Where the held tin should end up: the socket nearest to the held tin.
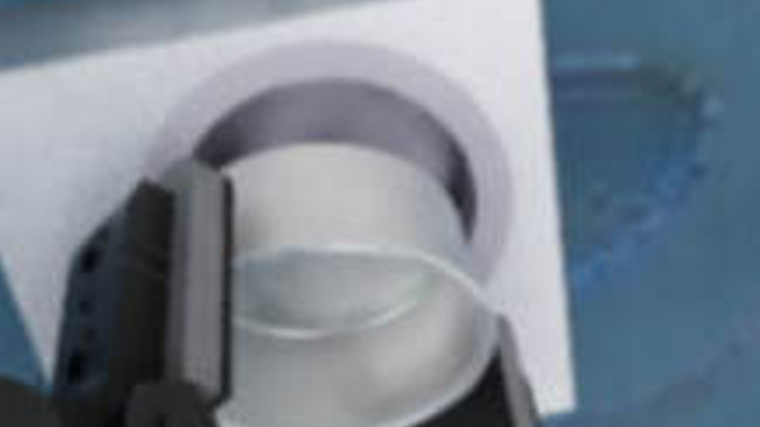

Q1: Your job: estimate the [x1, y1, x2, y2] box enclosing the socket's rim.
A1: [175, 77, 475, 338]

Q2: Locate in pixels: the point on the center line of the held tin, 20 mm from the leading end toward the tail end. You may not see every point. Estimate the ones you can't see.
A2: x=322, y=349

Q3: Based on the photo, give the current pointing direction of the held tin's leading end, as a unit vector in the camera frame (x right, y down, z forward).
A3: [-0.08, -0.72, 0.69]

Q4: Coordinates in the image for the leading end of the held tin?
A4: x=313, y=245

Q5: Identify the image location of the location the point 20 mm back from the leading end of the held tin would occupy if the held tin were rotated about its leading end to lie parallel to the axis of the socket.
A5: x=318, y=319

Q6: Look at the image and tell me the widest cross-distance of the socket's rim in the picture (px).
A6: 301 px

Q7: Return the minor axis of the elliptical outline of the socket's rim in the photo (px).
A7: 259 px

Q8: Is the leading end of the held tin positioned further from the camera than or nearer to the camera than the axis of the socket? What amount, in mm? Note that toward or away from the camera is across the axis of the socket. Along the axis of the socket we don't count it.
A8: further, 1 mm

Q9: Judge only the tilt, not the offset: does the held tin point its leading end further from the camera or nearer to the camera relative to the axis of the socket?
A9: nearer

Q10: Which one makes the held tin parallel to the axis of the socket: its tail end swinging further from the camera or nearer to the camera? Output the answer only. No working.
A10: nearer

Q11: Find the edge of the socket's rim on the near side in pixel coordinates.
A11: x=316, y=78

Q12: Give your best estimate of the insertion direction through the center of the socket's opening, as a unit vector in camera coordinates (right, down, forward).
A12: [-0.05, -0.48, 0.87]

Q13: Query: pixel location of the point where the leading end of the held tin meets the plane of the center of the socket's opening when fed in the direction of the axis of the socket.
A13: x=311, y=222
